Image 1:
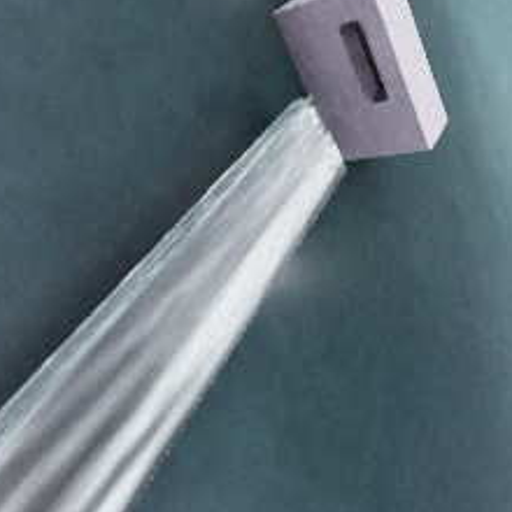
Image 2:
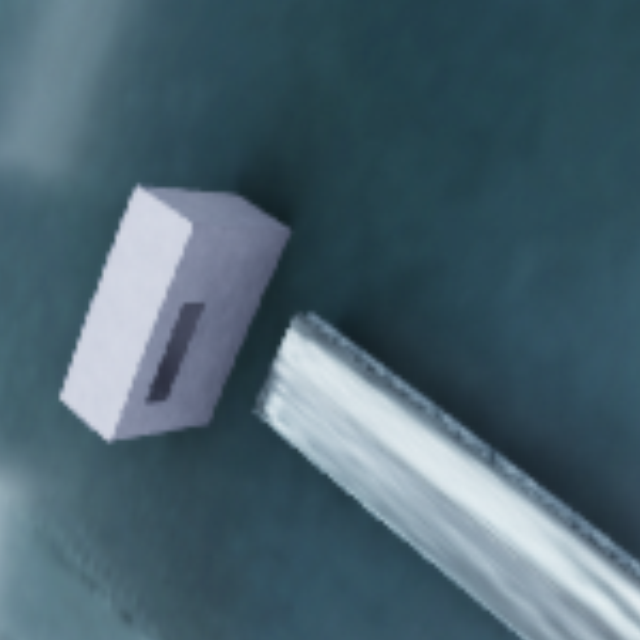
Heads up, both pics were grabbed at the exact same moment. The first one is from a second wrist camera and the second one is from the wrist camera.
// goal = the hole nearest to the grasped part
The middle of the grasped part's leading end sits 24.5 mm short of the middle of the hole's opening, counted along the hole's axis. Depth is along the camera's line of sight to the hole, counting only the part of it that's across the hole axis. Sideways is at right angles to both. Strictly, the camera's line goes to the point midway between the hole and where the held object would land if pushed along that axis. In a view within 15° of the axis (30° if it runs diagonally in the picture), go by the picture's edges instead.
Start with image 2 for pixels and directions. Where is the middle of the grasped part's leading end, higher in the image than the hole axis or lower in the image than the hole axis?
Higher

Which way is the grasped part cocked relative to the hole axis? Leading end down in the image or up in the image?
Up

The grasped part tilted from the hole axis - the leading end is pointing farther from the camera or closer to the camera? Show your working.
If it were straight, the grasped part would be seen about 60° from end-on
It's seen about 56° from end-on
Its tail end leans 60 - 56 = 4° closer to the camera, so its leading end points farther from the camera
Answer: Farther

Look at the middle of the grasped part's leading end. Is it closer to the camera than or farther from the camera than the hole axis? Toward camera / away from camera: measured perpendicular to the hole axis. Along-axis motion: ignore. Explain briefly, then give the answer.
Image 2: leading end at (283, 362), hole at (174, 353)
Image 1: leading end at (321, 135), hole at (363, 63)
Let g be the gap along the axis, d the offset away from image 2's camera, and s the offset downward in image 2
s ≈ -13.8 mm
In image 2 it looks 21.3 mm out along the axis: 0.82 g + 0.57 d + 0.02 s = 21.3
In image 1 it looks 5.9 mm across the axis (right is positive): -0.82 d - 0.58 s = 5.9
Solving: g = 24.5 mm, d = 2.6 mm
Answer: Farther

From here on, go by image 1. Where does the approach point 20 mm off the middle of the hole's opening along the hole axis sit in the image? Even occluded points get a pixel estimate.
(337, 90)

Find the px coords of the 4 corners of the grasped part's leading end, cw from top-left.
(294, 98), (314, 93), (347, 171), (328, 174)

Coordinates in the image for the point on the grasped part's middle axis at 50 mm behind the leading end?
(241, 239)

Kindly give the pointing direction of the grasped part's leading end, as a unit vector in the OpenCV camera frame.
[0.39, -0.48, 0.78]

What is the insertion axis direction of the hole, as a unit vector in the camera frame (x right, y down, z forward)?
[0.46, -0.49, 0.74]

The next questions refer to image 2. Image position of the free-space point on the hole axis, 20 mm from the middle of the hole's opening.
(229, 396)

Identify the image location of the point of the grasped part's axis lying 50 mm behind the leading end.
(437, 485)

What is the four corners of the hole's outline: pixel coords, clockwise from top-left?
(183, 302), (206, 302), (166, 401), (144, 404)

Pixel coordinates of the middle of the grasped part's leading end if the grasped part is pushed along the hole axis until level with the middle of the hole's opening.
(214, 311)

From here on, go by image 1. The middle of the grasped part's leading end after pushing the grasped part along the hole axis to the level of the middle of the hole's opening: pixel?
(353, 99)
